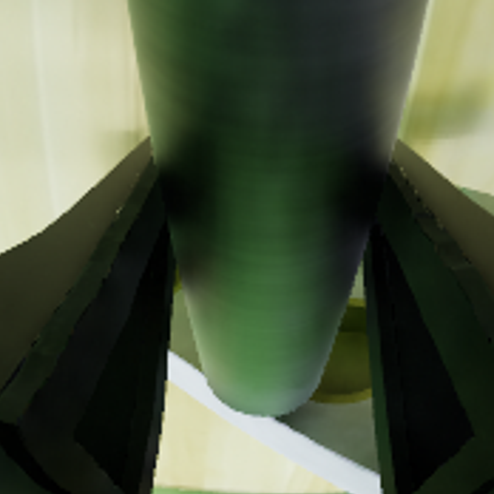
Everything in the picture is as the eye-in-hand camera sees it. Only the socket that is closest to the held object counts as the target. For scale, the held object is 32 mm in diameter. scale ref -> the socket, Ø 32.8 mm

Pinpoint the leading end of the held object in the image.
(263, 363)

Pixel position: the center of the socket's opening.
(341, 347)

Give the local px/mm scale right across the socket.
3.6

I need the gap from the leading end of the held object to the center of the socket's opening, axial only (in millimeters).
6

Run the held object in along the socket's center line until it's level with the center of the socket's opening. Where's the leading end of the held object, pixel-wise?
(266, 374)

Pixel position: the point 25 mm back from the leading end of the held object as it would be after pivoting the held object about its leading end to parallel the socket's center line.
(249, 310)

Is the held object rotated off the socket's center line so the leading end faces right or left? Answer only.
Left

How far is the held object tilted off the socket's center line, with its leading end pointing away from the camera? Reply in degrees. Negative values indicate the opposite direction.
+16

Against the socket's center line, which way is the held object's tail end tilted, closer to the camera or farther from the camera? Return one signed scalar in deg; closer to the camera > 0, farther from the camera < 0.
+16

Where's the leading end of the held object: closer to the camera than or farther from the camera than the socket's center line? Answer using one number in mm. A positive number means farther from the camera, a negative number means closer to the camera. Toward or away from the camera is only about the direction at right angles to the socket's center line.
-5

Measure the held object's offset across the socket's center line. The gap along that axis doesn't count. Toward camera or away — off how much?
5 mm toward the camera.
